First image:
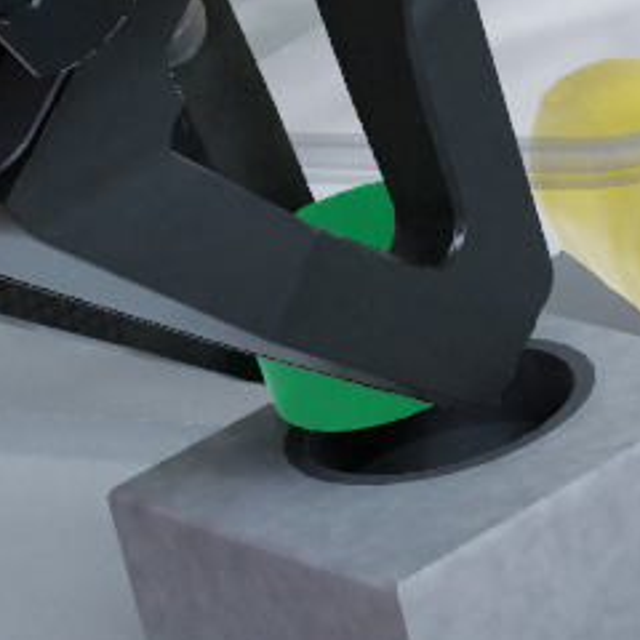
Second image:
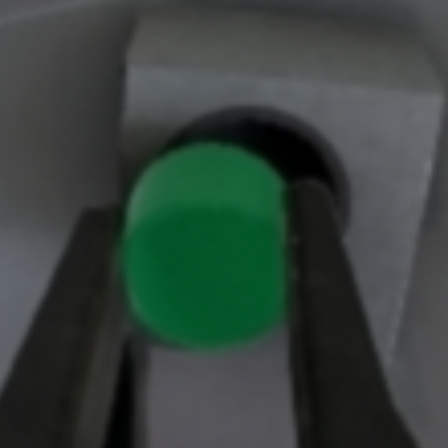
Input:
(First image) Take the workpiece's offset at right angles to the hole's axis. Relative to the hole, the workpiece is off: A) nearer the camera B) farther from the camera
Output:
B

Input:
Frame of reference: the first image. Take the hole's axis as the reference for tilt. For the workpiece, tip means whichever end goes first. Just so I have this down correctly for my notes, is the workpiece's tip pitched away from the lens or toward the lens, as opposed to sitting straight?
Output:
Away

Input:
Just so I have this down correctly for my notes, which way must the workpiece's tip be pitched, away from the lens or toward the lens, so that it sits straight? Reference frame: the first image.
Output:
Toward

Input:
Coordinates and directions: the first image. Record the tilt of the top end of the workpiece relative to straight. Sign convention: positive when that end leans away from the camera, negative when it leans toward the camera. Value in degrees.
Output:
-4°

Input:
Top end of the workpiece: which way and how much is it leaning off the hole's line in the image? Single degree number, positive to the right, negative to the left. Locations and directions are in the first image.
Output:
-5°

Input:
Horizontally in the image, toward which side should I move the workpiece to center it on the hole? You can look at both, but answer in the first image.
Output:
The right.

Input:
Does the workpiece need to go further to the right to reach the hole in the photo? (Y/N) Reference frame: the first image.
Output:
Y

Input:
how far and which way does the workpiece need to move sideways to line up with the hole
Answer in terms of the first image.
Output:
3 mm right
